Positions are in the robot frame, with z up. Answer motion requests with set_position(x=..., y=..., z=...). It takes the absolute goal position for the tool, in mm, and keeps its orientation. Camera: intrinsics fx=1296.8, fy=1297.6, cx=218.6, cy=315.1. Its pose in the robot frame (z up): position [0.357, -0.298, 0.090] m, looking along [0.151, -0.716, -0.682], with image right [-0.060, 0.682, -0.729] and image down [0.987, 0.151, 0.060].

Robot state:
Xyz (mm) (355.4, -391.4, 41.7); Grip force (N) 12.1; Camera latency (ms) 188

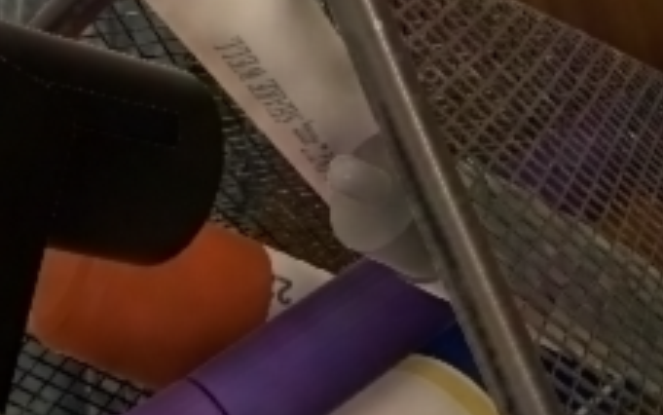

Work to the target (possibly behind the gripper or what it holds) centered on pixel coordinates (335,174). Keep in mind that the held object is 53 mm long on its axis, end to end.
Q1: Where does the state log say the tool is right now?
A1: (355.4, -391.4, 41.7)

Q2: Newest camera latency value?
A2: 188 ms
